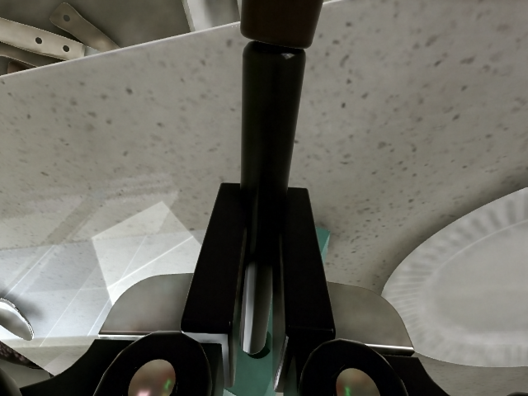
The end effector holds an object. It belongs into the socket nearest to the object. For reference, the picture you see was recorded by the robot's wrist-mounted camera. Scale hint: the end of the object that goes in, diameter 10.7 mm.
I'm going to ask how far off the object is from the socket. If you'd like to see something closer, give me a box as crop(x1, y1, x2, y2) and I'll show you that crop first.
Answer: crop(160, 266, 290, 396)
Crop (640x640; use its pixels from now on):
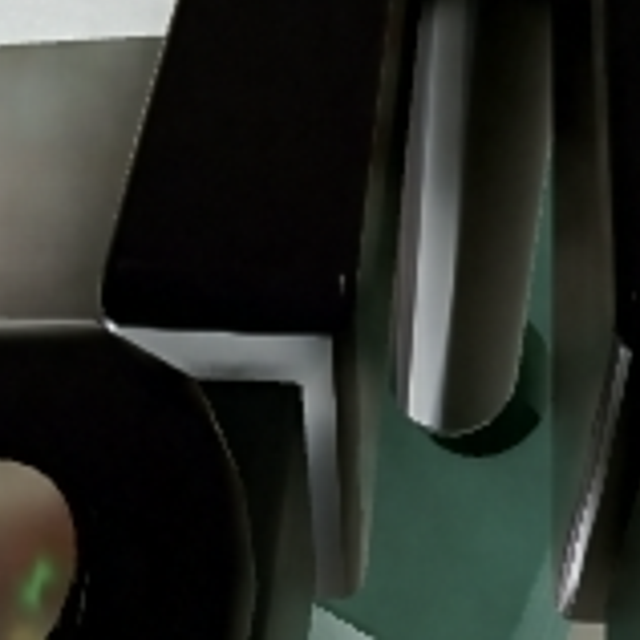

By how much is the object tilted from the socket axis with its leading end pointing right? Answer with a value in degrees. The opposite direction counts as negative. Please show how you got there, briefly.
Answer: Leading end at [450, 372]
30 mm back along its center line: [465, 159]
If it were straight, that would be at [433, 153]
The difference has a component of 32.3 px right
At about 15.18 px/mm, that's 32.3 / 15.18 = 2.1 mm
Its back end leans asin(2.1 / 30) = 4° that way, so its leading end points left
So: -4

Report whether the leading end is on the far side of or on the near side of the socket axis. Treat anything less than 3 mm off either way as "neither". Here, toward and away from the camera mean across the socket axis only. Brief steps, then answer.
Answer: Leading end at [450, 372], socket at [479, 376]
Gap along the axis ≈ 13.8 mm
Pushed straight in, it lands at [456, 450]
Its miss has a component of 71.0 px to the near side
Scale that way ≈ 11.94 px/mm
Offset = 71.0 / 11.94 = 5.9 mm
So: near side

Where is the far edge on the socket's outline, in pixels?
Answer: [473, 302]

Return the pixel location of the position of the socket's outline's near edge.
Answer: [485, 457]

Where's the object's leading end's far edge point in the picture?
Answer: [446, 307]

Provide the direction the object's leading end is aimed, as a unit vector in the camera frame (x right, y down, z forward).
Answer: [-0.06, 0.80, 0.60]

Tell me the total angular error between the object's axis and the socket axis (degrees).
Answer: 4°
